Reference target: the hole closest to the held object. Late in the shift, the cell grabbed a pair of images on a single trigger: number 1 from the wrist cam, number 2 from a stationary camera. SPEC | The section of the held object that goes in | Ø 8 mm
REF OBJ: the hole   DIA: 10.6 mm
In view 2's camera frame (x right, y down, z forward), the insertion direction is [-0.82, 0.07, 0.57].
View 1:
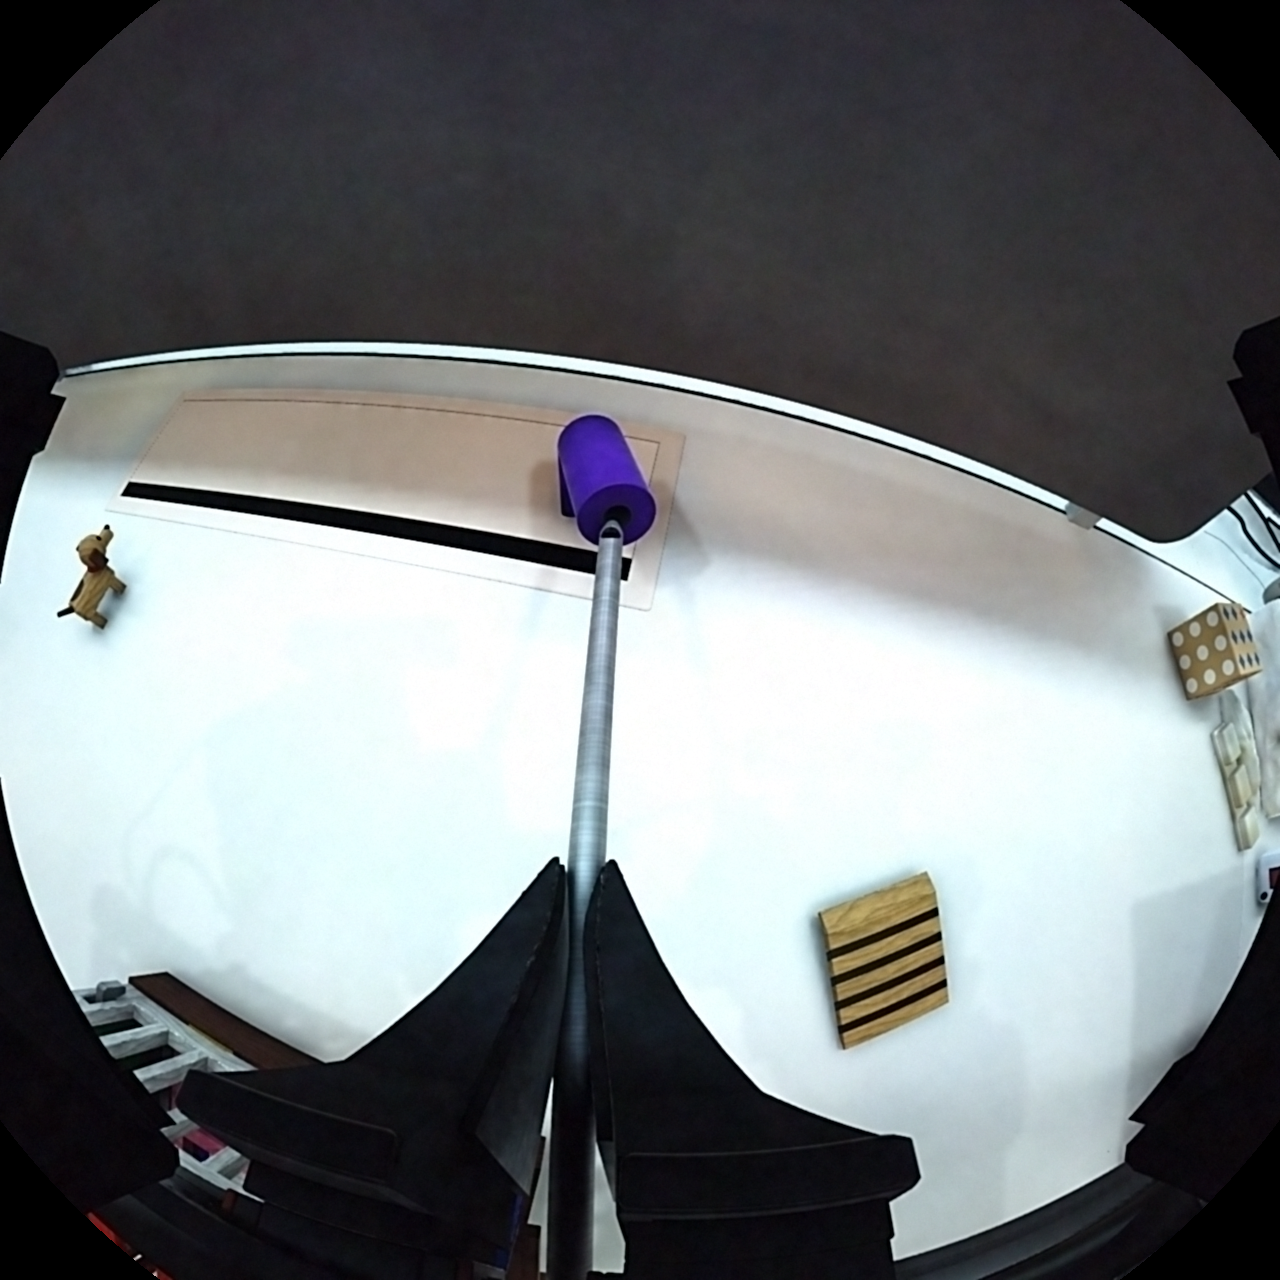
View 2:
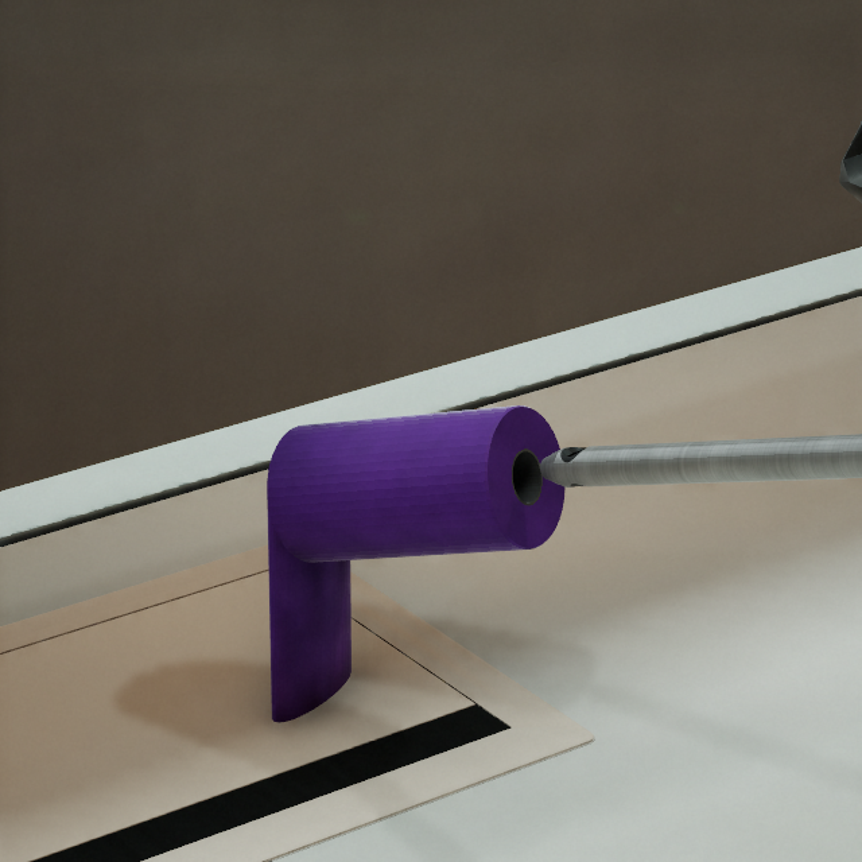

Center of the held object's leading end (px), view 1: [612, 525]
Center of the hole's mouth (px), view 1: [617, 517]
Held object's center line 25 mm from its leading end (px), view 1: [608, 570]
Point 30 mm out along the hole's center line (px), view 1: [637, 571]
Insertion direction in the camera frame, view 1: [-0.24, -0.74, 0.62]
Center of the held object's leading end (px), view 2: [547, 468]
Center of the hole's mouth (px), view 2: [527, 477]
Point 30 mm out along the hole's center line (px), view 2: [653, 467]
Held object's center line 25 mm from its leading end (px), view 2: [633, 464]
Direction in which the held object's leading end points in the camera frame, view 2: [-0.65, 0.03, 0.76]
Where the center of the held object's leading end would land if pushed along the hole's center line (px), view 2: [515, 470]
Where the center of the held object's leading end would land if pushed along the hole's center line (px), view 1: [608, 512]

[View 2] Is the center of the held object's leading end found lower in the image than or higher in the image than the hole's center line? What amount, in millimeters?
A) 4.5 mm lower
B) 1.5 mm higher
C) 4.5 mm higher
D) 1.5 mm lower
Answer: B

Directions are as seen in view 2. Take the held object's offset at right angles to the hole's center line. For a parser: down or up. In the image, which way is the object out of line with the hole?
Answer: up

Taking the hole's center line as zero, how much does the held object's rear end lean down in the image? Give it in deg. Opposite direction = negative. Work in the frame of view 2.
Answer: 1

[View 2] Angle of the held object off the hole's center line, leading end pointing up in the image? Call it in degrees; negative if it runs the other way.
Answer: 1

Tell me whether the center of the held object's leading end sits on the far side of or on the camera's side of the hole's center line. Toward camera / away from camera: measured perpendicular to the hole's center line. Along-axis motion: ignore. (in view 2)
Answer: Camera's side

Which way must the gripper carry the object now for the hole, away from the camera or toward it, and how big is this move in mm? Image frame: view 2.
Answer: Away from the camera, 4.1 mm.

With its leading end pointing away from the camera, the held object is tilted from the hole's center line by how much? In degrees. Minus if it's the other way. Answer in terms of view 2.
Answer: 15

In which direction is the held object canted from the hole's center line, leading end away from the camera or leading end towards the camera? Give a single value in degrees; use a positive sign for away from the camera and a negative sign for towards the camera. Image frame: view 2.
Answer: 15
